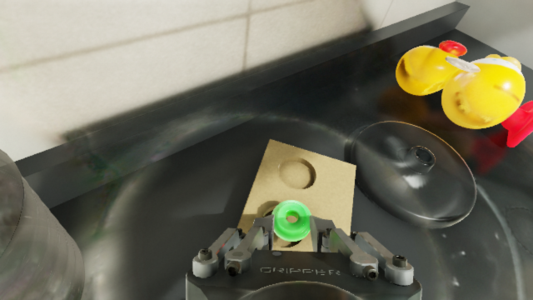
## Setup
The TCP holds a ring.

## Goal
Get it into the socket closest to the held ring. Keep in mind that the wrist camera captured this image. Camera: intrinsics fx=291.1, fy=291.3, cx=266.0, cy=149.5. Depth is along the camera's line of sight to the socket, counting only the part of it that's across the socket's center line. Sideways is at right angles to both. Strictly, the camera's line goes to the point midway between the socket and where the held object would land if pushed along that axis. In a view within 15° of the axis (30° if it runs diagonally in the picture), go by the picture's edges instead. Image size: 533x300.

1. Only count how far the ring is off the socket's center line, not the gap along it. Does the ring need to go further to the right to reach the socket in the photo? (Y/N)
N
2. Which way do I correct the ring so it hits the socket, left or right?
left
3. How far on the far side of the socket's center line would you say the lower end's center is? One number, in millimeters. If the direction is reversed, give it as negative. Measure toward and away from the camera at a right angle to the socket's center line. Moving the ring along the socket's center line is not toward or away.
-0.6
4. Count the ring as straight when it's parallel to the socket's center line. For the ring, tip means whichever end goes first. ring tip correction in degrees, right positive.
-6
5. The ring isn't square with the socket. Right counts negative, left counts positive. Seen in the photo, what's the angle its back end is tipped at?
6°
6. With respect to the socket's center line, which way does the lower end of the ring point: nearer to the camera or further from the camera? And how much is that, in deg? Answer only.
11° further
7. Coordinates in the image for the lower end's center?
(291,221)
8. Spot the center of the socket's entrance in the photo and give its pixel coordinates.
(283,225)
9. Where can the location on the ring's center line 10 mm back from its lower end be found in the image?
(291,217)
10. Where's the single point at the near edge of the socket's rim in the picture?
(274,244)
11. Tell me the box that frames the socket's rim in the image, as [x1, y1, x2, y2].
[261, 204, 305, 247]
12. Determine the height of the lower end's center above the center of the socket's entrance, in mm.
13.1
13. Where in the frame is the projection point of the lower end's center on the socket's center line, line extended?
(286,218)
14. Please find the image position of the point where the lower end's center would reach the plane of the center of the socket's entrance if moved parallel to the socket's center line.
(288,228)
